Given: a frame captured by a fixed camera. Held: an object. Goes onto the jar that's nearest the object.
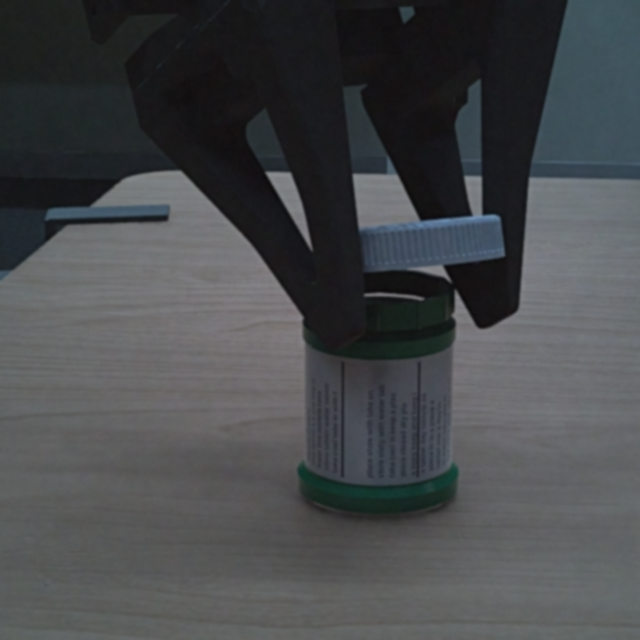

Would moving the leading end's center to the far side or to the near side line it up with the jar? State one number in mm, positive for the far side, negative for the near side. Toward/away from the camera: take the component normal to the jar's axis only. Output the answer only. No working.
9.8
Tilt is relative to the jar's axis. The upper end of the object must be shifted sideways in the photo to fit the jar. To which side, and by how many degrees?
Right, 5.8°
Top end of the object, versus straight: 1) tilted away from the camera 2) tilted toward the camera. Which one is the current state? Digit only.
1
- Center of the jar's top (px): (379, 285)
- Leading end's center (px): (415, 264)
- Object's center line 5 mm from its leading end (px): (412, 242)
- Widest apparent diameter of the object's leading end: 179 px
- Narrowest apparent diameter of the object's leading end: 7 px
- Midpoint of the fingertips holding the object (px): (425, 333)
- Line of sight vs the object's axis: 87.8 degrees
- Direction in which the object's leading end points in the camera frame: [0.10, 0.99, 0.06]
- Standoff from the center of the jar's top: 7.4 mm
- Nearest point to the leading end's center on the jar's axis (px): (379, 254)
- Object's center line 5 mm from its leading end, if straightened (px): (415, 243)
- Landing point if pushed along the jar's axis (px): (414, 295)
